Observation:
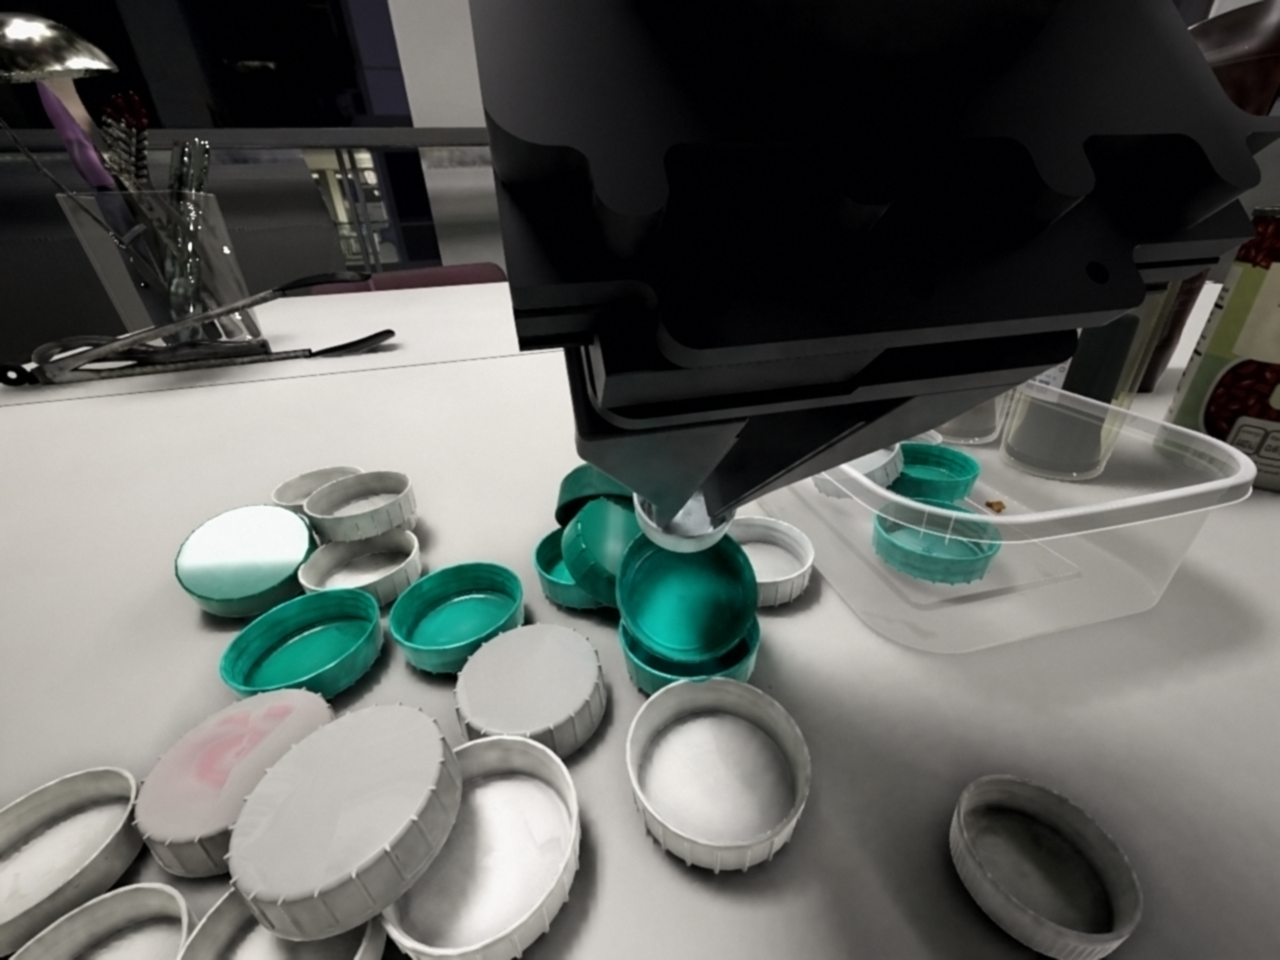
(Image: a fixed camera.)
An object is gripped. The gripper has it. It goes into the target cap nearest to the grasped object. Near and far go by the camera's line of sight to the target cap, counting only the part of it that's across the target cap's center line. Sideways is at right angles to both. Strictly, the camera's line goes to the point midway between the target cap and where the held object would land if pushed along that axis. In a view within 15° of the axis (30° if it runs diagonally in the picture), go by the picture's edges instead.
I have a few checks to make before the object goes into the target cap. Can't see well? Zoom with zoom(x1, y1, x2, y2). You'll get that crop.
zoom(500, 330, 930, 760)
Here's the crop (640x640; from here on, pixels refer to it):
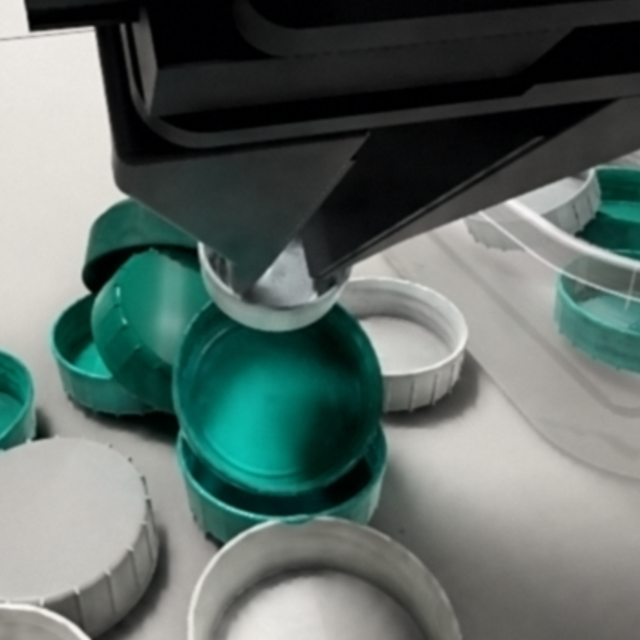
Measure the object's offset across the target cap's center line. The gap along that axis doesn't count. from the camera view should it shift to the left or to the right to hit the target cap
to the right
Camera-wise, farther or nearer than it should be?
Farther
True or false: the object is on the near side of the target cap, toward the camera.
False
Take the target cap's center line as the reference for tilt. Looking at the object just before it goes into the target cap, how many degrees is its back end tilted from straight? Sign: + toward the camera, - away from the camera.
-8°
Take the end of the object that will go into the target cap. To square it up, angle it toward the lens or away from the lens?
Away from the lens
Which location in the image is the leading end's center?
[271, 273]
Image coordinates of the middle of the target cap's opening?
[278, 379]
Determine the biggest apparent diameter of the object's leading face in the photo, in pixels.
139
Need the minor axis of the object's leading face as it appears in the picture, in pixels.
115
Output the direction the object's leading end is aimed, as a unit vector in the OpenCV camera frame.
[-0.03, 0.60, 0.80]
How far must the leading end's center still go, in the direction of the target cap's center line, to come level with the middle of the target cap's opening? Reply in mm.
11 mm
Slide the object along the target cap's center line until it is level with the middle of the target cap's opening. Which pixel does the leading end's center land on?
[263, 294]
